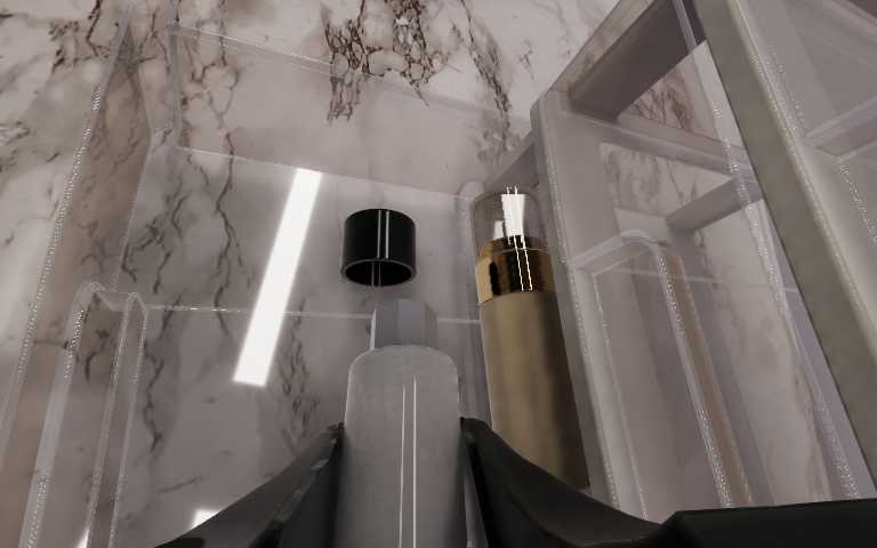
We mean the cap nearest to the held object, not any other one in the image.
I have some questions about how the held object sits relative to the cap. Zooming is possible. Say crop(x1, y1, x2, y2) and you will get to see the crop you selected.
crop(190, 128, 610, 548)
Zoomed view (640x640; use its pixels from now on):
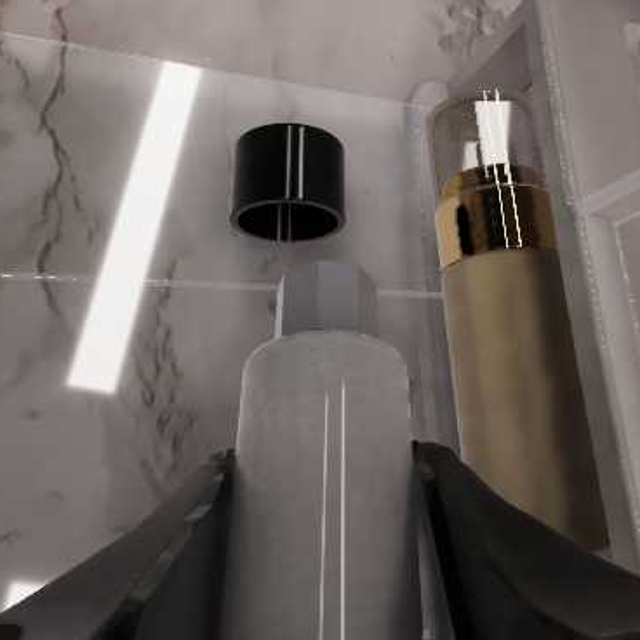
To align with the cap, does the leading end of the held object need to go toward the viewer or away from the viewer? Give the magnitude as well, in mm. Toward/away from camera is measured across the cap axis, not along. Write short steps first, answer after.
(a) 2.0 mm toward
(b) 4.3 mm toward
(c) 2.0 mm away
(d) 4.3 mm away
Leading end at (326, 287), cap at (288, 222)
Gap along the axis ≈ 17.5 mm
Pushed straight in, it lands at (326, 216)
Its miss has a component of 6.9 px toward the viewer
Scale that way ≈ 1.6 px/mm
Offset = 6.9 / 1.6 = 4.3 mm
Answer: d
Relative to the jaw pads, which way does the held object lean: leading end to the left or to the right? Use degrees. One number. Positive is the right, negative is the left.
+2
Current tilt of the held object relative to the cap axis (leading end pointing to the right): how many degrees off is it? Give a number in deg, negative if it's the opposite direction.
+1
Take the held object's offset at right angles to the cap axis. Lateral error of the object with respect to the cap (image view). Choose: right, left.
Right
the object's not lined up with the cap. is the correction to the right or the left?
to the left
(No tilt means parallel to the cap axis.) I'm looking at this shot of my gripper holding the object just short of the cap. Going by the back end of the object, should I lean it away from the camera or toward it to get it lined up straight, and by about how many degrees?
Away from the camera, 15°
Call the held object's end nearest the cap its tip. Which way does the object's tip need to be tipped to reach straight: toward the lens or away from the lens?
Toward the lens, by 15°.
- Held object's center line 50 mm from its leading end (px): (323, 518)
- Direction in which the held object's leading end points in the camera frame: [-0.03, -0.80, 0.60]
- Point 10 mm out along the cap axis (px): (287, 262)
